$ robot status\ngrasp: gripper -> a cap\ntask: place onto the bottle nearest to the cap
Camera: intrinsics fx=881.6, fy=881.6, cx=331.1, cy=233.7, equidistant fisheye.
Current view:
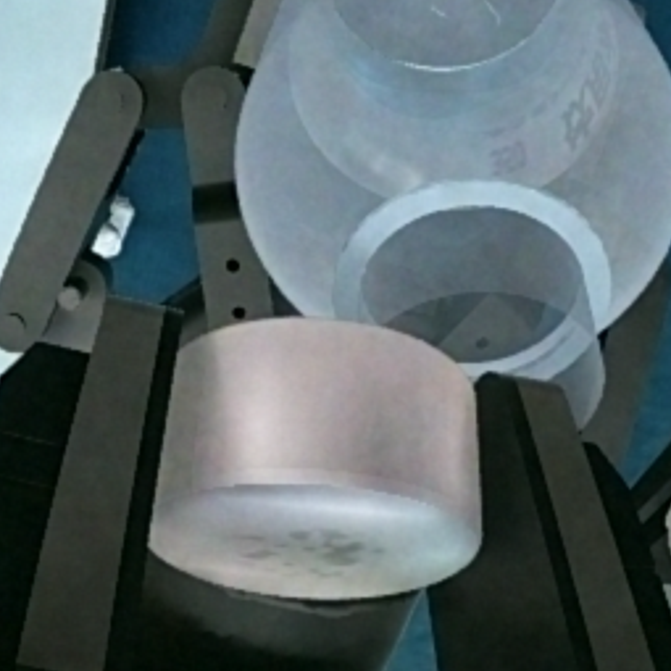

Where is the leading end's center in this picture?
(316, 405)

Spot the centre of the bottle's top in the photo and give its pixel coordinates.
(472, 301)

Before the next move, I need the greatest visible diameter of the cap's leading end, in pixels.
316 px

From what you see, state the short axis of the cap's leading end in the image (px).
154 px

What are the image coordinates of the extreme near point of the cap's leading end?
(306, 315)

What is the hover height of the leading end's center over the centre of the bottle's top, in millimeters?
17.2 mm

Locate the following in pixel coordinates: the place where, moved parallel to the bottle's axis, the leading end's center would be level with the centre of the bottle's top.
(331, 291)

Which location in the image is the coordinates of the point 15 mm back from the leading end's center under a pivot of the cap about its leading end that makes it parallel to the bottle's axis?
(298, 534)

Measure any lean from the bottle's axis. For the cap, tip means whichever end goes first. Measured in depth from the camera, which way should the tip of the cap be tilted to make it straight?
Away from the camera

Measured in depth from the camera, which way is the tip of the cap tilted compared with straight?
Toward the camera

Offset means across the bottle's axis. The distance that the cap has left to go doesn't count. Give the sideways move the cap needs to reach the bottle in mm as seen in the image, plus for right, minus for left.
+15.5 mm

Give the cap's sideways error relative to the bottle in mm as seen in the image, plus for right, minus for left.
-15.5 mm
